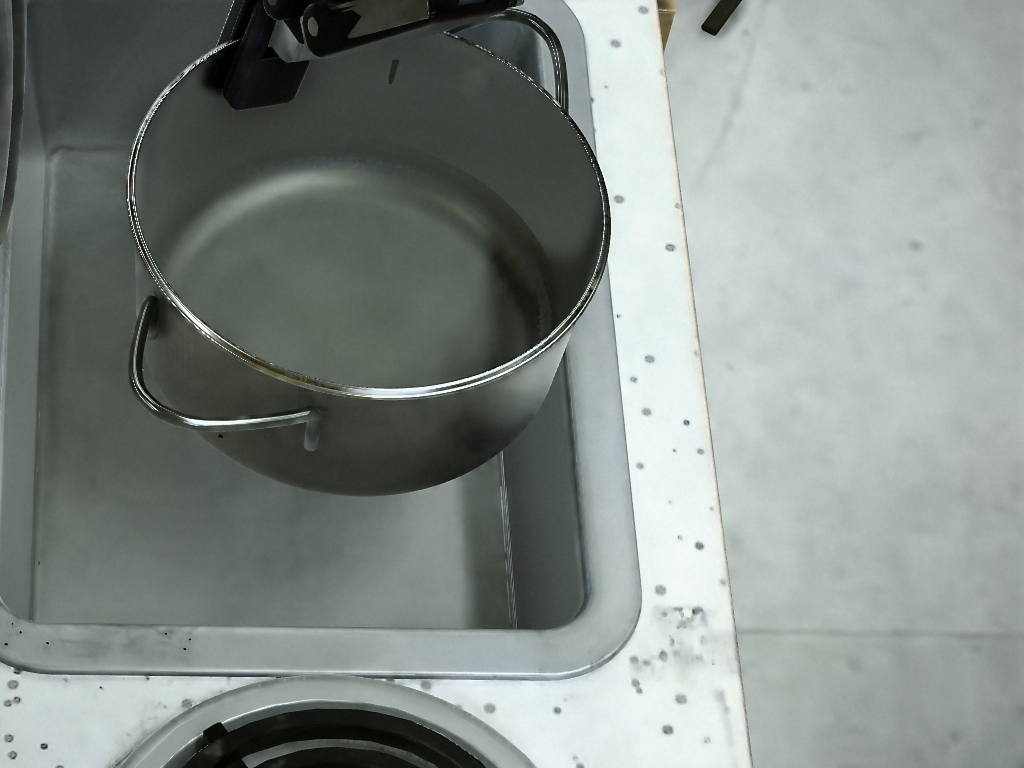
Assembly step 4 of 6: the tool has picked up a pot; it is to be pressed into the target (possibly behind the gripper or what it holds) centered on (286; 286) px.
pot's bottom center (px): (346, 335)
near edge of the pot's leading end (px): (324, 488)
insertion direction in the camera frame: [-0.14, 0.57, 0.81]
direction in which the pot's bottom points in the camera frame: [-0.15, 0.58, 0.80]
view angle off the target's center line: 37.3 deg
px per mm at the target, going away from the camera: 2.8
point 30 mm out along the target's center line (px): (295, 222)
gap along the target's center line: 9 mm
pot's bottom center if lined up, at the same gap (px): (289, 268)
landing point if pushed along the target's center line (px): (343, 353)
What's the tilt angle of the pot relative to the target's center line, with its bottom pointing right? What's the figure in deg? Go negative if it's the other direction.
-0.3
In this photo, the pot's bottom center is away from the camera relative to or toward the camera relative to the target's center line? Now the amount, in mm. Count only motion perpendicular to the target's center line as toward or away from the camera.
toward, 20 mm
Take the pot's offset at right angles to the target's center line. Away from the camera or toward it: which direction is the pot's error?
Toward the camera.
